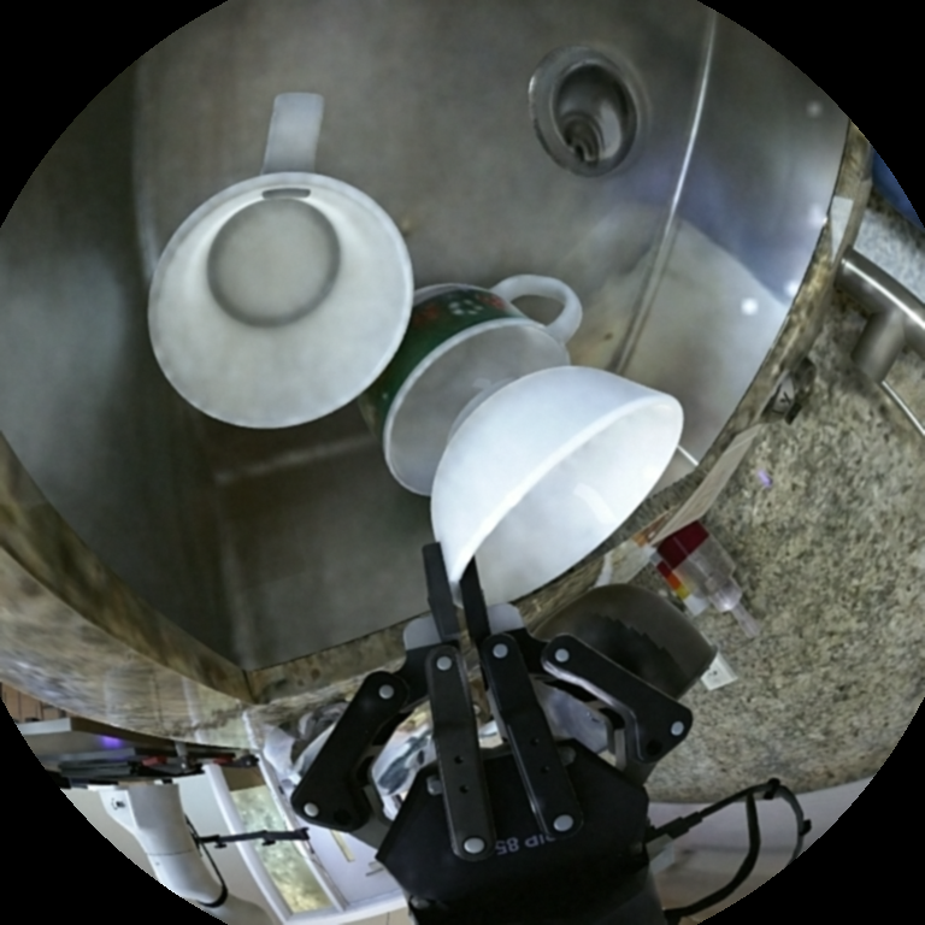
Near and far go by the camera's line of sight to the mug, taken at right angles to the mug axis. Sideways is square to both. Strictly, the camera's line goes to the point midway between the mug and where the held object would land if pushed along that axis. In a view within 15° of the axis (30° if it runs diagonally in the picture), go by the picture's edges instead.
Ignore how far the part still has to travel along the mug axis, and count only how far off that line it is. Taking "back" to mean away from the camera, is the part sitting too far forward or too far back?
too far forward
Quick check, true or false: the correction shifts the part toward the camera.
False
